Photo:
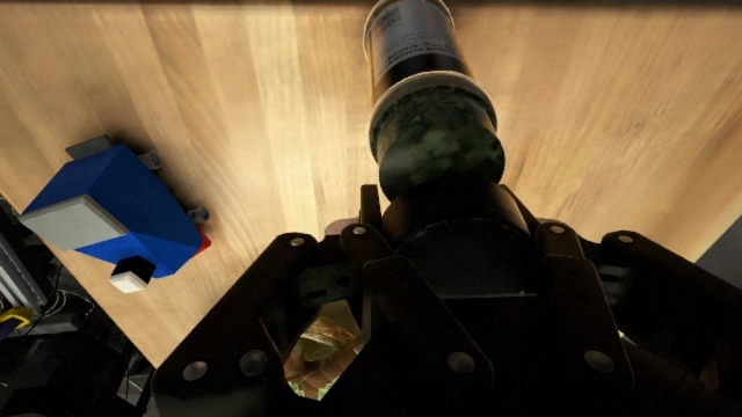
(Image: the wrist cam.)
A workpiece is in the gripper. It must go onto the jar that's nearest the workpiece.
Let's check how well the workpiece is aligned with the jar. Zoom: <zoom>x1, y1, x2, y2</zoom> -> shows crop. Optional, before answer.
<zoom>340, 70, 610, 340</zoom>
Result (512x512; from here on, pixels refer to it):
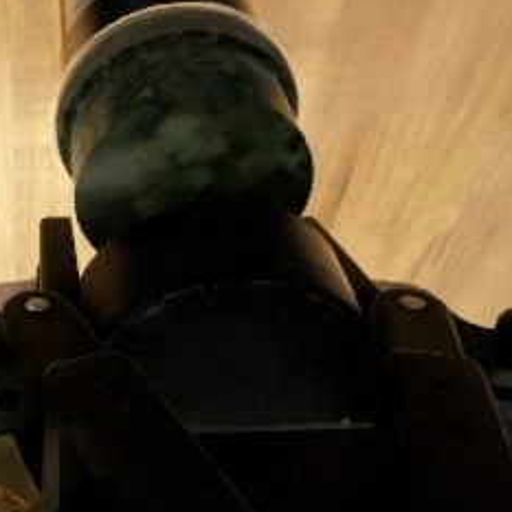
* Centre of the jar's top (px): (192, 197)
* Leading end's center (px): (204, 308)
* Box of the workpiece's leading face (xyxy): [71, 199, 341, 395]
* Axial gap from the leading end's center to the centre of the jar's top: 8 mm
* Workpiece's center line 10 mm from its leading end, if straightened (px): (214, 350)
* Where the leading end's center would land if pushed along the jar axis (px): (197, 278)

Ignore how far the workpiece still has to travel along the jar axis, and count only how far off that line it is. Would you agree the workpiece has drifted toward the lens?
No

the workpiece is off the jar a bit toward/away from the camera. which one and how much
away, 21 mm

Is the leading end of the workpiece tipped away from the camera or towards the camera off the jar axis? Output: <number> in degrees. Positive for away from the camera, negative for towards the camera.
4
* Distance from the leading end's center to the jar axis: 21 mm
